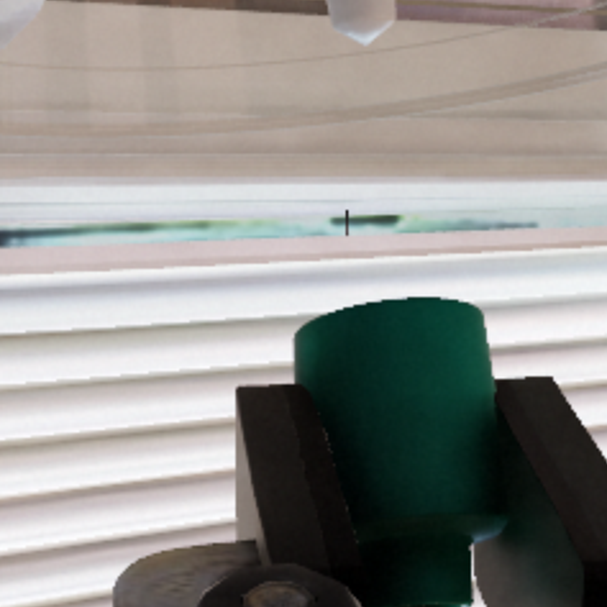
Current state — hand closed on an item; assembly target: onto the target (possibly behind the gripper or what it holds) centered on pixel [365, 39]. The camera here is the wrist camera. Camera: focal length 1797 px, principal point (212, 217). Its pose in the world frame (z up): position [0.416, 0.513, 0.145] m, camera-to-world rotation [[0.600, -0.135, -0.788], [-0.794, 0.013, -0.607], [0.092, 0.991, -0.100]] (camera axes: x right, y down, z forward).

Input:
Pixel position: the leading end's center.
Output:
(387, 323)

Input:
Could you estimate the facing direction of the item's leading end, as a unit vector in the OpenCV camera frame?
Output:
[-0.06, -0.93, 0.36]

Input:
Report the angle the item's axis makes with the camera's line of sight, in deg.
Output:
72°

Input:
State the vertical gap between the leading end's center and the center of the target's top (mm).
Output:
26.4 mm

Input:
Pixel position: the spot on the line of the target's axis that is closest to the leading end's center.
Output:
(393, 320)

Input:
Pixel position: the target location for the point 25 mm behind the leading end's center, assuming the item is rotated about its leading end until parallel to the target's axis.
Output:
(414, 589)

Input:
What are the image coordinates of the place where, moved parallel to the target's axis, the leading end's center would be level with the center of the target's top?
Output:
(359, 50)

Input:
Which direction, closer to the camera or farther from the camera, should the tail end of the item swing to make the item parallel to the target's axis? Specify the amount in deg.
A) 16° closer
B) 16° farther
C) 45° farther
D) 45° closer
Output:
B

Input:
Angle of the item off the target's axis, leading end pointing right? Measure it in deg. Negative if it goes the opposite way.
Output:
0

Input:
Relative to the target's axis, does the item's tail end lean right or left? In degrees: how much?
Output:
0°

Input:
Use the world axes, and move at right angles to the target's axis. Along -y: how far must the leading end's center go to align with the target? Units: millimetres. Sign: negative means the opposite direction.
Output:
-3.2

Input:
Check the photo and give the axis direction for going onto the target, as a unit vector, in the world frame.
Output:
[0.00, 0.00, -1.00]

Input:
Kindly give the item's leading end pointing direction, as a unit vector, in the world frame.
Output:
[-0.19, -0.19, -0.96]

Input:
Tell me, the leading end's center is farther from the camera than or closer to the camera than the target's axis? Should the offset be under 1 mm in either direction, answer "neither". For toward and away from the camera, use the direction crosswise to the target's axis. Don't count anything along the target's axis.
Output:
farther

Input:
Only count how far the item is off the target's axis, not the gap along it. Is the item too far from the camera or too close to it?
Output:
Too far from the camera, by 5.4 mm.
